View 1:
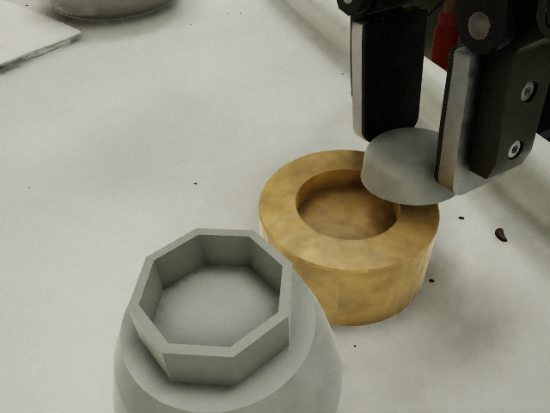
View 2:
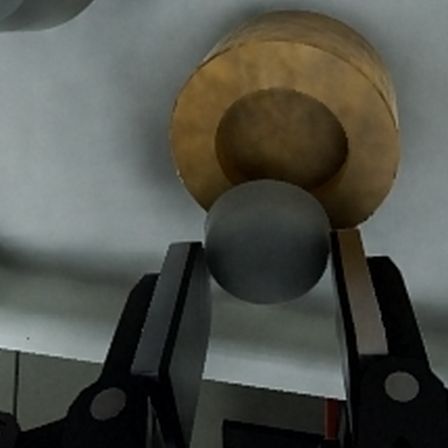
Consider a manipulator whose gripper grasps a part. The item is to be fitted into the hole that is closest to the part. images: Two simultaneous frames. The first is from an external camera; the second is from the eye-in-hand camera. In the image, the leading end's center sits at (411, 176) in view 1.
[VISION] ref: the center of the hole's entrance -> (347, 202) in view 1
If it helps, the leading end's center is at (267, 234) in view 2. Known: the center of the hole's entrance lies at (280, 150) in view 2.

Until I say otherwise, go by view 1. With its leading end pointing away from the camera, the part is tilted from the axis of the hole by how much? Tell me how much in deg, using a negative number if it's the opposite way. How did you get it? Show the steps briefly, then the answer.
If it were straight, the part would be seen about 52° from end-on
It's seen about 58° from end-on
Its back end leans 58 - 52 = 6° farther from the camera, so its leading end points closer to the camera
=> -6

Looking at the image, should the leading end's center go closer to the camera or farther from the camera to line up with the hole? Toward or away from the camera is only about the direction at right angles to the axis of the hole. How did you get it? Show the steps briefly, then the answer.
View 1: leading end at (411, 176), hole at (347, 202)
View 2: leading end at (267, 234), hole at (280, 150)
Let g be the gap along the axis, d the offset away from view 1's camera, and s the offset to the right in view 1
s ≈ 17.3 mm
In view 1 it looks 9.4 mm out along the axis: 0.74 g + 0.67 d - 0.05 s = 9.4
In view 2 it looks 2.8 mm across the axis (right is positive): 0.92 d - 0.39 s = 2.8
Solving: g = 4.5 mm, d = 10.4 mm
=> Closer
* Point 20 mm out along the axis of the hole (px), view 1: (352, 147)
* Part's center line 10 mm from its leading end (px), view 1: (413, 146)
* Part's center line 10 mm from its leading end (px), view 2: (266, 262)
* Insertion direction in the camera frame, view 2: [0.17, -0.38, 0.91]
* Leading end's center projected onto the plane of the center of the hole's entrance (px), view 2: (270, 222)
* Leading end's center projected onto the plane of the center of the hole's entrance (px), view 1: (408, 187)
